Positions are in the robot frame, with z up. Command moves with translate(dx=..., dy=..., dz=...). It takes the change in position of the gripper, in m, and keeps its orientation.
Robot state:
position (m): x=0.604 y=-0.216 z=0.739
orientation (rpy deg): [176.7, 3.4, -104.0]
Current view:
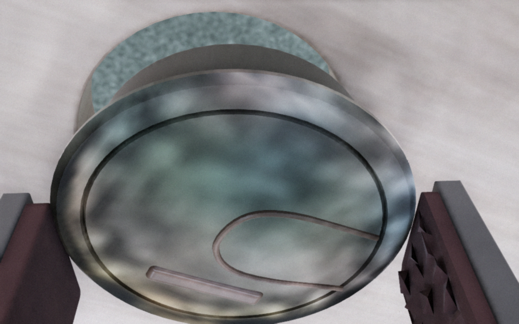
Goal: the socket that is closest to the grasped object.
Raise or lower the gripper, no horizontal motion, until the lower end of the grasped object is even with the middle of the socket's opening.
translate(dx=0.000, dy=0.000, dz=-0.006)

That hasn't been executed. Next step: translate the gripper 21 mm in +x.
translate(dx=0.021, dy=0.000, dz=0.000)
